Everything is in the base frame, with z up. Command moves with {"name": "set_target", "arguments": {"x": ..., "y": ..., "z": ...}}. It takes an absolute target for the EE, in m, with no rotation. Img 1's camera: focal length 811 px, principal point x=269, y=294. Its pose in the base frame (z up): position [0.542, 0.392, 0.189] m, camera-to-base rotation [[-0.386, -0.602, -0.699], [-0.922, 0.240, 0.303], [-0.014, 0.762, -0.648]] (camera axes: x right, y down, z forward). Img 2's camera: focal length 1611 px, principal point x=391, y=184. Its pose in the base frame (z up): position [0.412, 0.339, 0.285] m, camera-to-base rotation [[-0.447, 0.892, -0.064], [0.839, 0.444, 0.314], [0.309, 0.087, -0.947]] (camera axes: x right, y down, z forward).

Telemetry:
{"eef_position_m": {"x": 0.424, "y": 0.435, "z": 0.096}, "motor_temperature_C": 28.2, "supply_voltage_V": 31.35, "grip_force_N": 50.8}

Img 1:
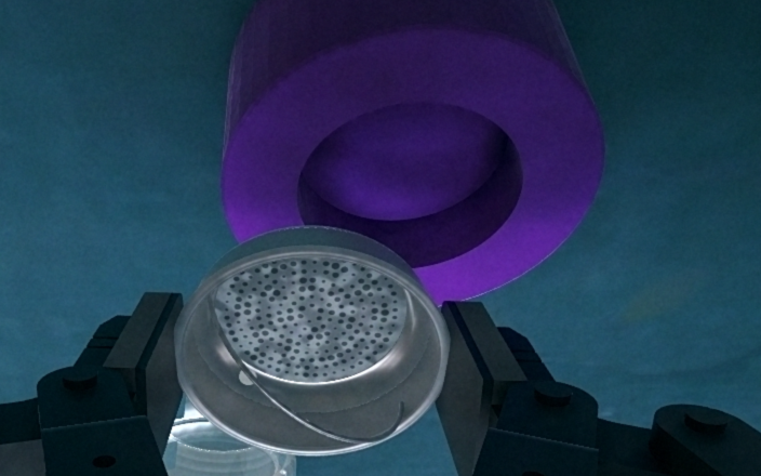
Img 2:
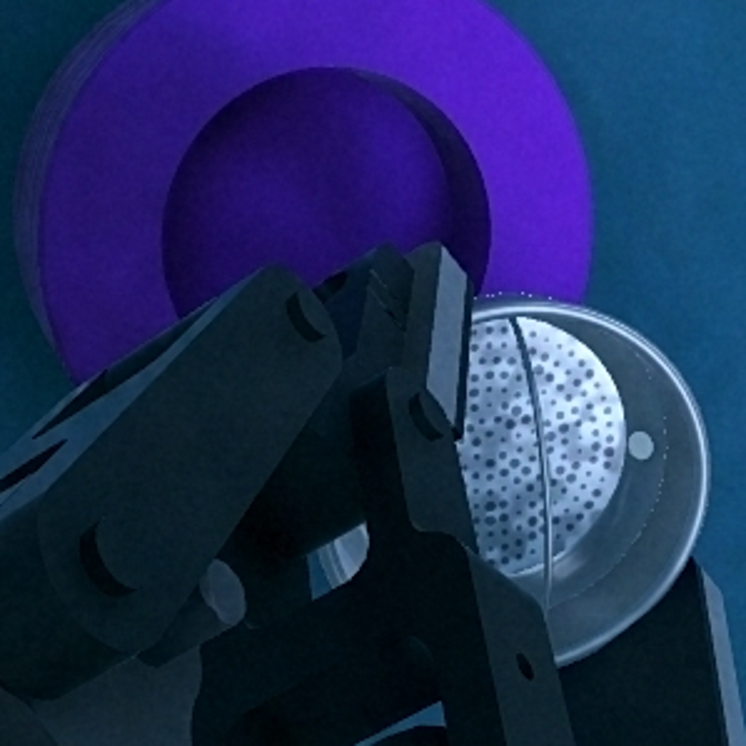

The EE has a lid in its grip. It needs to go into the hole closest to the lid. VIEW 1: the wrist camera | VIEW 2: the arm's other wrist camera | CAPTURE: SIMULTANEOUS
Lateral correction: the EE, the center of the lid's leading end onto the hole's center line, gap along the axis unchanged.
{"name": "set_target", "arguments": {"x": 0.408, "y": 0.415, "z": 0.096}}
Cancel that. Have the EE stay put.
{"name": "set_target", "arguments": {"x": 0.424, "y": 0.435, "z": 0.096}}
